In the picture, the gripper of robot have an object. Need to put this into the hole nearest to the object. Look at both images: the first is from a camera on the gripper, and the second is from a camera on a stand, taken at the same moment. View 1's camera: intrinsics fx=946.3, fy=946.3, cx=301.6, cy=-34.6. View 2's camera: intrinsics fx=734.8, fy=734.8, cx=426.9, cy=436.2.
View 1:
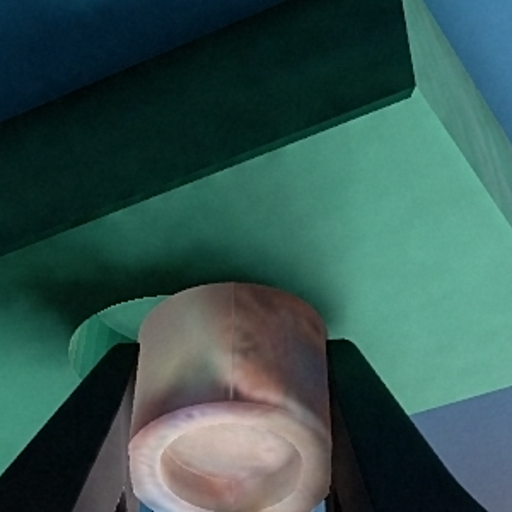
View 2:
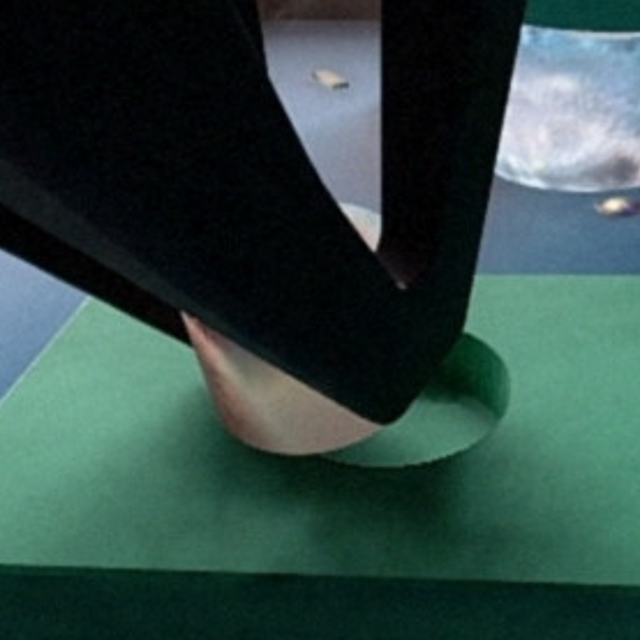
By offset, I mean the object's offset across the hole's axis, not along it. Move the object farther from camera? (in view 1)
Yes
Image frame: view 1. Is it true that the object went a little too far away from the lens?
No
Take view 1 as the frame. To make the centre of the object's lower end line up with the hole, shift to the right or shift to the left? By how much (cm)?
Left, 0.56 cm
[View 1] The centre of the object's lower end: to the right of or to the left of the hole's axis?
Right
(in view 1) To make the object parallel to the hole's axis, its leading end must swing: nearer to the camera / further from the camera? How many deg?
Nearer, 5.2°
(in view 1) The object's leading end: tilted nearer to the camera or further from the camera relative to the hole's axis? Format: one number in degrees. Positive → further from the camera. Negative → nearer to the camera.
5.2
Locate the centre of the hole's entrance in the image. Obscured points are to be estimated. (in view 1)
(184, 360)
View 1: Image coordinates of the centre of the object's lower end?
(233, 343)
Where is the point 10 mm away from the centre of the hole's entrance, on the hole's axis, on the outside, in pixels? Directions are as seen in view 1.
(177, 445)
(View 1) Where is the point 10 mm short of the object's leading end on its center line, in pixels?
(231, 425)
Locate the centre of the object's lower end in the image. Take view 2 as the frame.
(314, 383)
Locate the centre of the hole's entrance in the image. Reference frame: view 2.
(389, 383)
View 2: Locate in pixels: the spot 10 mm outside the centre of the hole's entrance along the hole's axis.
(384, 303)
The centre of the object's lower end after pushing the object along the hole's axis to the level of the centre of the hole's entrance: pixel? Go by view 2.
(315, 391)
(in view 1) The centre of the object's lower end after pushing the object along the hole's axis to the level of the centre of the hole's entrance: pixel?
(234, 334)
